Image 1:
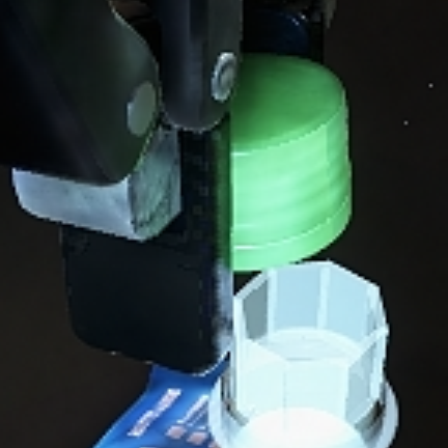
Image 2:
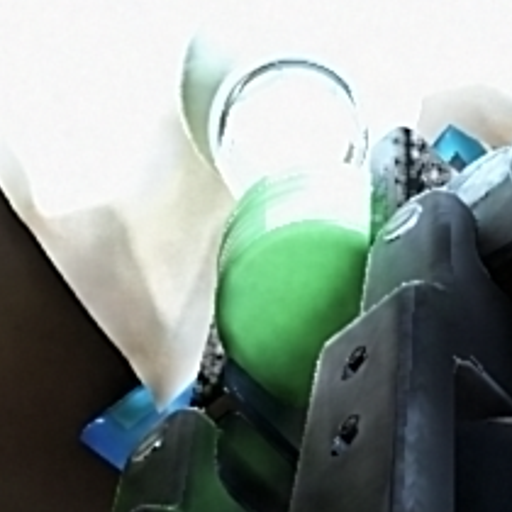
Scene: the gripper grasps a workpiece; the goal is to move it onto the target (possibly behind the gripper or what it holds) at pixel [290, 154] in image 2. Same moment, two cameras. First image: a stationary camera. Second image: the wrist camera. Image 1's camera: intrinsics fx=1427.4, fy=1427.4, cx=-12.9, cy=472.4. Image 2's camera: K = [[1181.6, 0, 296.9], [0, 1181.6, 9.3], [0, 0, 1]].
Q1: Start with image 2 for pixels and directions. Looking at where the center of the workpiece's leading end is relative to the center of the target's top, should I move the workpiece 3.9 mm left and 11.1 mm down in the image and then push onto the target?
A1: Not yet. That move goes the wrong way. Tilt the workpiece's rear end 10.5° up in the image, pivoting on its leading end. Move the workpiece 3.9 mm left and 11.1 mm up in the image. Then guide it straight on.
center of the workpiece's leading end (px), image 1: (249, 216)
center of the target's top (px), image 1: (308, 314)
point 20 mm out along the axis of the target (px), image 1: (315, 197)
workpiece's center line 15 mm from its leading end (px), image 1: (242, 113)
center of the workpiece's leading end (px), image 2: (319, 252)
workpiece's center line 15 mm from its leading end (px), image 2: (320, 309)
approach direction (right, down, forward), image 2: [0.02, -0.07, 1.00]
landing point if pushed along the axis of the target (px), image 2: (319, 233)
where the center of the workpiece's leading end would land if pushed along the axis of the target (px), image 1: (248, 268)
